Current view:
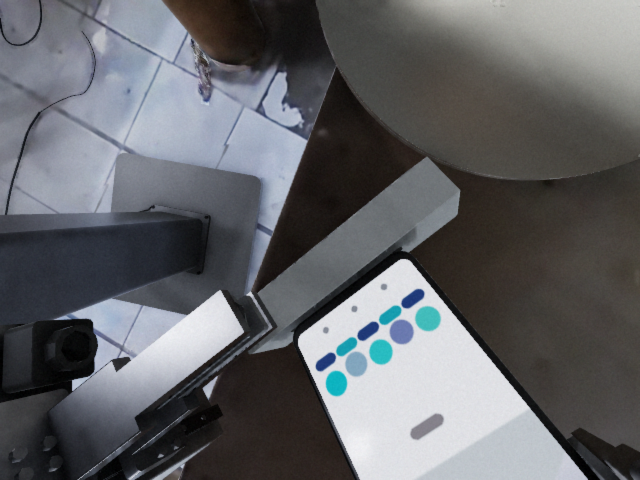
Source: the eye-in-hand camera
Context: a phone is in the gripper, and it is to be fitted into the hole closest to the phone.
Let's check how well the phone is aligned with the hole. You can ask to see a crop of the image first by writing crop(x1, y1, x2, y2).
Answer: crop(190, 150, 520, 480)
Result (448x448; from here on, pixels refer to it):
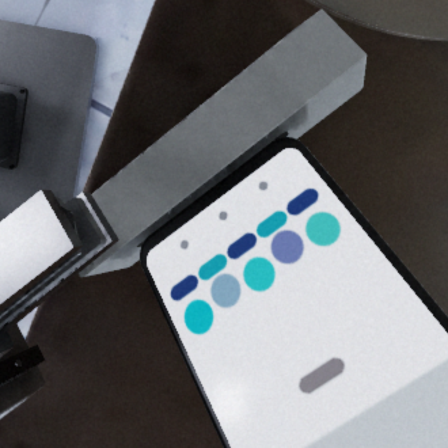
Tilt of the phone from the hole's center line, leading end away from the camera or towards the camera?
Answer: away
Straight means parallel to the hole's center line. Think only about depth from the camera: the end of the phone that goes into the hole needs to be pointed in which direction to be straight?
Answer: Toward the camera
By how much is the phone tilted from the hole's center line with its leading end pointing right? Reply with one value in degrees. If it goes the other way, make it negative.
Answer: 3
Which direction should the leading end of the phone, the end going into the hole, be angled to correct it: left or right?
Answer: left
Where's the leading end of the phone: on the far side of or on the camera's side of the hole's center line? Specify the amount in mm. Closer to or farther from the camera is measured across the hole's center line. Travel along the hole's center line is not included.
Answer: Hard to tell from this view: somewhere between 16.0 mm to the camera's side and 5.0 mm to the camera's side. A closer look or another angle would help.
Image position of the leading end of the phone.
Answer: (211, 191)
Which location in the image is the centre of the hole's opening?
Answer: (211, 191)
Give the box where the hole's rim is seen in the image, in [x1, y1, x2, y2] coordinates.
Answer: [136, 131, 287, 246]
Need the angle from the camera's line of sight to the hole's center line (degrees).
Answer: 78°
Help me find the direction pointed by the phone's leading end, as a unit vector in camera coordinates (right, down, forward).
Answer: [-0.44, -0.69, 0.57]
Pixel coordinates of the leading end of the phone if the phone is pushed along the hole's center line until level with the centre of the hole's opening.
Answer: (208, 186)
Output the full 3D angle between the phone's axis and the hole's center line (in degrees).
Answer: 13°
